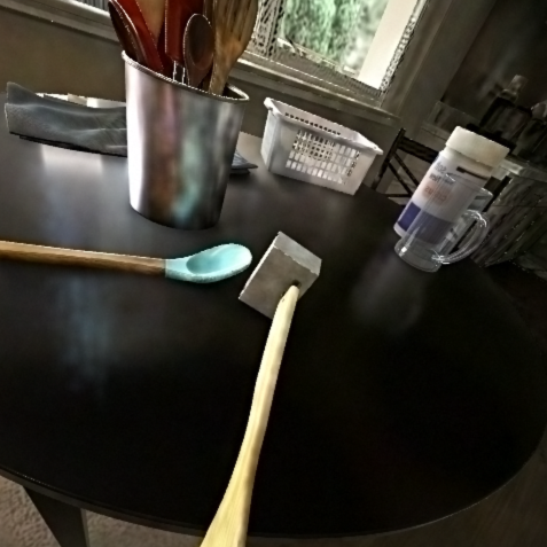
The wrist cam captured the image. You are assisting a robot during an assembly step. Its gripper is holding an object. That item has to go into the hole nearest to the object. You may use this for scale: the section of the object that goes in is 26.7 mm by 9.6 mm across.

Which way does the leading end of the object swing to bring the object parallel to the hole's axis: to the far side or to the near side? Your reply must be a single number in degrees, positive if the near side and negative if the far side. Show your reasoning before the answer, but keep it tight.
If it were straight, the object would be seen about 33° from end-on
It's seen about 33° from end-on
Its rear end leans 33 - 33 = 0°
So: 0
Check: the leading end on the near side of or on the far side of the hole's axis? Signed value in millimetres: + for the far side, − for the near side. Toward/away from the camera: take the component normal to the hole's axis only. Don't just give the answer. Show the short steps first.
Leading end at (289, 295), hole at (291, 290)
Gap along the axis ≈ 18.5 mm
Pushed straight in, it lands at (292, 286)
Its miss has a component of 4.4 px to the near side
Scale that way ≈ 0.84 px/mm
Offset = 4.4 / 0.84 = 5.2 mm
So: -5.2
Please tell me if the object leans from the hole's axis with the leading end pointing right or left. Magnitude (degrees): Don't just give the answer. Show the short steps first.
Leading end at (289, 295)
50 mm back along its center line: (281, 327)
If it were straight, that would be at (280, 326)
The difference has a component of 0.8 px right
At about 1.16 px/mm, that's 0.8 / 1.16 = 0.7 mm
Its rear end leans asin(0.7 / 50) = 1° that way, so its leading end points left
So: 1° left
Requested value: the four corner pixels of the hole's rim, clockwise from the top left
(294, 278), (303, 283), (288, 302), (279, 296)
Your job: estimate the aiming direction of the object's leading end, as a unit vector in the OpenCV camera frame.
[0.20, -0.65, 0.73]
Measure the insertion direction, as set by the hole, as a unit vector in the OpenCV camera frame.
[0.21, -0.65, 0.73]
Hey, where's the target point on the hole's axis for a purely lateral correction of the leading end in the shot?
(288, 300)
